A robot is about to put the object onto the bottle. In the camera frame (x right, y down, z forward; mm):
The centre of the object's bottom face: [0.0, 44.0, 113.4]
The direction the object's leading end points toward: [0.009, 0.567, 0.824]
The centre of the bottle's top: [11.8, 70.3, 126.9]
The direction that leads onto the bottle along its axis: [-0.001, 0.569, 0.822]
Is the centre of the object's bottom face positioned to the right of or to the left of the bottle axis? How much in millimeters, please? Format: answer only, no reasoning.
11.9 mm left
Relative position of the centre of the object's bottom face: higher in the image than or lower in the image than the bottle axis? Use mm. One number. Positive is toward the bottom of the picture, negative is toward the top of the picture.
-13.9
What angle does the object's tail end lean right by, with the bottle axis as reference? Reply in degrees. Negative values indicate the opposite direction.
-1
